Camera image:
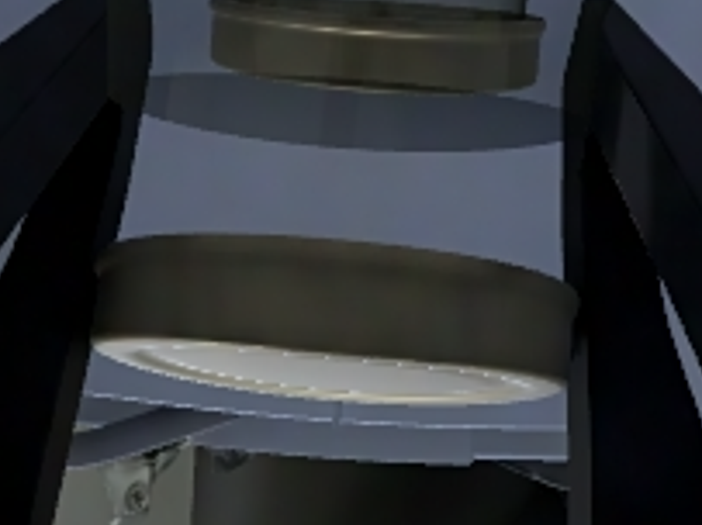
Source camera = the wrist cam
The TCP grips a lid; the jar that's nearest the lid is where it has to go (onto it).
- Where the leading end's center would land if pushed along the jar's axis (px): [352, 86]
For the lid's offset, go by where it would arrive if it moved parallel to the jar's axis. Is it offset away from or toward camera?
Away
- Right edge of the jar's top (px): [586, 118]
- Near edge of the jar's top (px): [343, 149]
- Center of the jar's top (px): [347, 106]
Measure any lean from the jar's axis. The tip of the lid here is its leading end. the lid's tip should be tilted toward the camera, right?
yes
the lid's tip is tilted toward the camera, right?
no
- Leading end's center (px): [336, 290]
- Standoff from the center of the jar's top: 21 mm
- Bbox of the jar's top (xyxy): [104, 73, 589, 152]
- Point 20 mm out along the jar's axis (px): [329, 324]
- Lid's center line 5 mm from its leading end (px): [331, 338]
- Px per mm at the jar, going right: 11.7
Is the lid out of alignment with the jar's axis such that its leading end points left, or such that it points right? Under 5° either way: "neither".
neither
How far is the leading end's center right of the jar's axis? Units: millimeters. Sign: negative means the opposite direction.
0
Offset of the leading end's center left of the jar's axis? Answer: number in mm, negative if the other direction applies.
0
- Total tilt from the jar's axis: 28.3°
